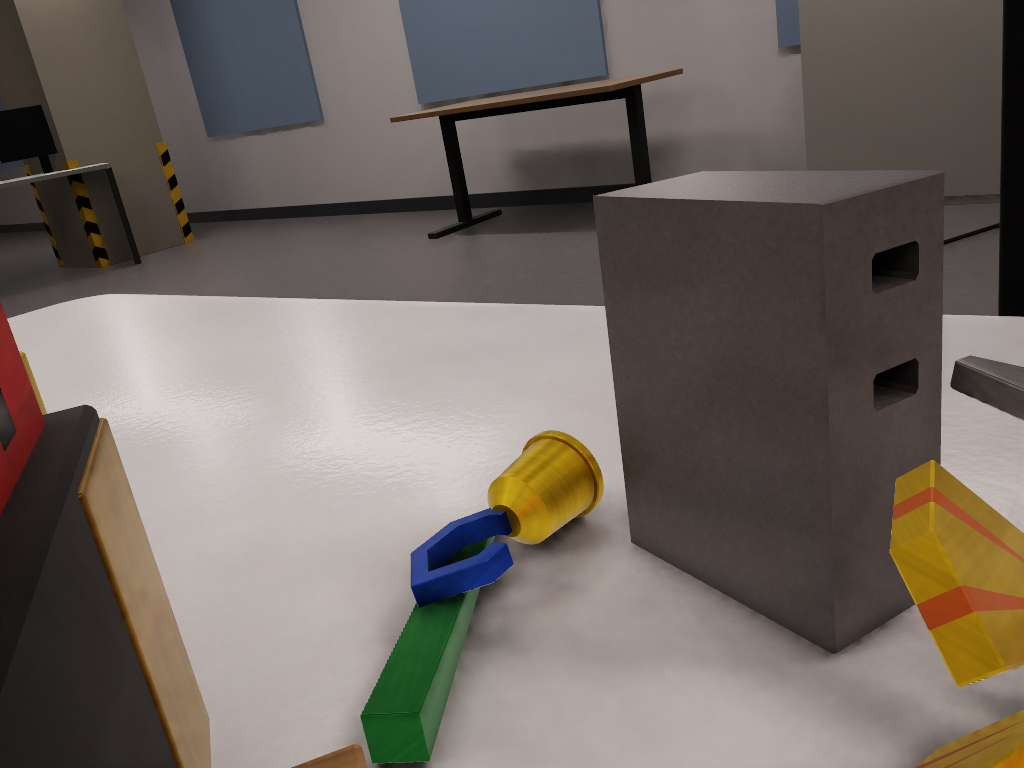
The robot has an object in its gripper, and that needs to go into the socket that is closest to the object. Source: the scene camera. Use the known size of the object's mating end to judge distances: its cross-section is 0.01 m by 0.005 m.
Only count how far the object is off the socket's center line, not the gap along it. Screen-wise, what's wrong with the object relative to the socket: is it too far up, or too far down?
It's too far up on the screen.

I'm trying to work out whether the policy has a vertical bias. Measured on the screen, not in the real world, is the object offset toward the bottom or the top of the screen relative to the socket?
Top

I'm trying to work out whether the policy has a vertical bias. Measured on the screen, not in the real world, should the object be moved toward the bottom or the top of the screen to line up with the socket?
Bottom

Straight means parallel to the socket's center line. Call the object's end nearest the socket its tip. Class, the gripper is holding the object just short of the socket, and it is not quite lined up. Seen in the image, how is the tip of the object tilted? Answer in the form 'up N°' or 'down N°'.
up 6°

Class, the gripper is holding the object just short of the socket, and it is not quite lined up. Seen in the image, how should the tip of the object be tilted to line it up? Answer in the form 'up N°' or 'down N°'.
down 6°

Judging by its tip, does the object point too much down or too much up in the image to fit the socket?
up

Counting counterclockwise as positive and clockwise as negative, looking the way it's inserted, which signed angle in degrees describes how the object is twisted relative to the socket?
-6°

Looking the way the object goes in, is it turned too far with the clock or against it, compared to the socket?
With it

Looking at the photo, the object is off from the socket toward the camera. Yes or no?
No

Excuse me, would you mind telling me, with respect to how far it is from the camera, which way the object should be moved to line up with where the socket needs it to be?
Nearer the camera

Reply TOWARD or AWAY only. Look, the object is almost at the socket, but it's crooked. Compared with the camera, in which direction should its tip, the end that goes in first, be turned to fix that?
AWAY

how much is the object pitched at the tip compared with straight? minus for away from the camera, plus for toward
+5°

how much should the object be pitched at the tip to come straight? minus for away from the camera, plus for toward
-5°
